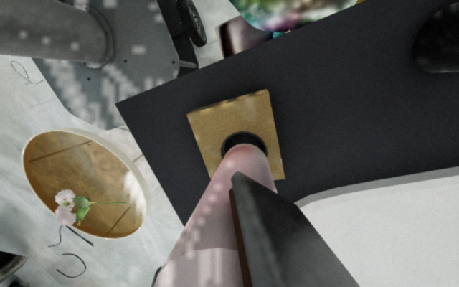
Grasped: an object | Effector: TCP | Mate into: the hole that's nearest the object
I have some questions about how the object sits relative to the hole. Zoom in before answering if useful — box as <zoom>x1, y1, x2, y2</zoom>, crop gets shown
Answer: <zoom>150, 67, 370, 287</zoom>
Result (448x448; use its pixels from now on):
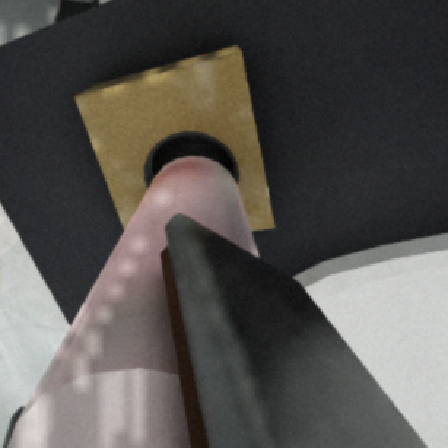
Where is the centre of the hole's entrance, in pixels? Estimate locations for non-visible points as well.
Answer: [190, 176]
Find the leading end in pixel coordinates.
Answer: [193, 199]
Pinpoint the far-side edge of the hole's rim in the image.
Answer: [185, 213]
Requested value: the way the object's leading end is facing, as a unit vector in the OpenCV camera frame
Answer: [0.13, -0.20, 0.97]
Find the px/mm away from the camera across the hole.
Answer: 1.9
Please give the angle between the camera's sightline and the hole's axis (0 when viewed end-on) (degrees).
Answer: 26°
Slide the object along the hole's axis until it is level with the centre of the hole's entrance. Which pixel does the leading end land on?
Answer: [195, 190]
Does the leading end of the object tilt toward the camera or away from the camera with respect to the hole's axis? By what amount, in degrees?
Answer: away, 11°
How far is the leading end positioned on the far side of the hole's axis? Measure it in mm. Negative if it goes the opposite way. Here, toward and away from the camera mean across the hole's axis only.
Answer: 6.7
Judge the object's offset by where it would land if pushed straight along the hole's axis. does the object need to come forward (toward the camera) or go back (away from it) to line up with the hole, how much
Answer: forward, 6.7 mm
